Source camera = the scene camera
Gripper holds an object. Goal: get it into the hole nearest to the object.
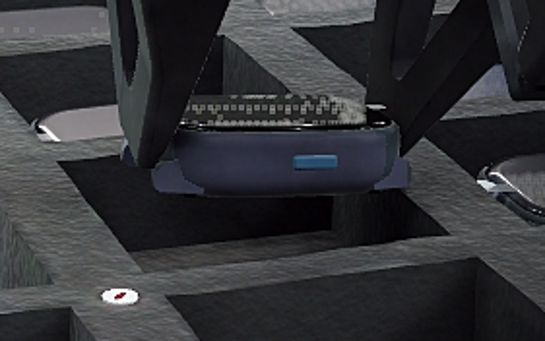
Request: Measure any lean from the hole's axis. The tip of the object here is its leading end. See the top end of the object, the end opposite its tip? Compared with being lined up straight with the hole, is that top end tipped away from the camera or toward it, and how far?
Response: Away from the camera, 10 degrees.
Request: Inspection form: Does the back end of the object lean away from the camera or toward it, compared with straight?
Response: The back end leans 10° away from the camera.
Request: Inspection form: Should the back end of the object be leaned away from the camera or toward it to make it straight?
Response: The back end should be leaned 10° toward the camera.
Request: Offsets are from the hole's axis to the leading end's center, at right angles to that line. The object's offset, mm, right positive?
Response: 3.1 mm
